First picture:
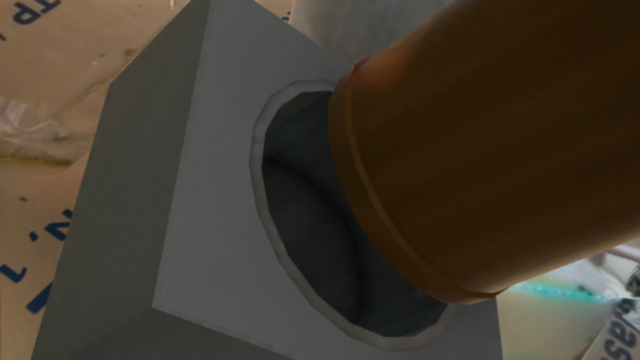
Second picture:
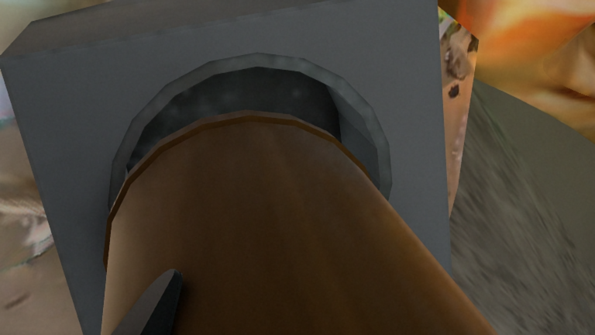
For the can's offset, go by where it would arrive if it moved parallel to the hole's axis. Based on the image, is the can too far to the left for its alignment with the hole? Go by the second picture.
Yes
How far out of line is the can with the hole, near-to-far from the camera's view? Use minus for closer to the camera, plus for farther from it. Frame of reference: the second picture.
+3.9 mm
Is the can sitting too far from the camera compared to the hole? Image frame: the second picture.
Yes
